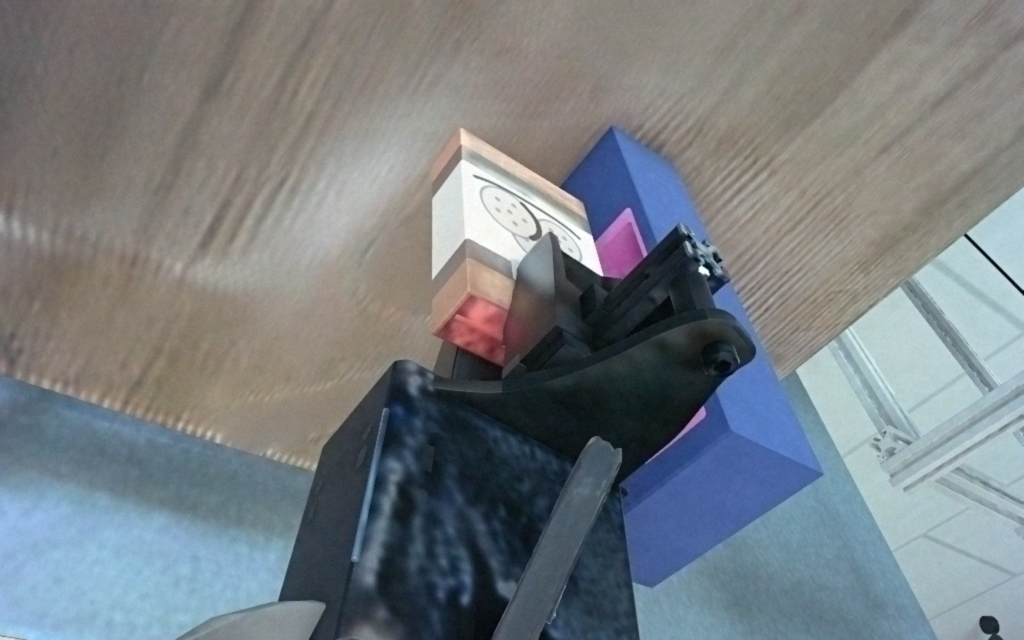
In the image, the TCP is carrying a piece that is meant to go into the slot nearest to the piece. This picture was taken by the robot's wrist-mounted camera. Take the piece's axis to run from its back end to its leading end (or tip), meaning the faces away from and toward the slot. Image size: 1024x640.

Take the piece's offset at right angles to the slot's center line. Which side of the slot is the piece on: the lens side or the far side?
the lens side
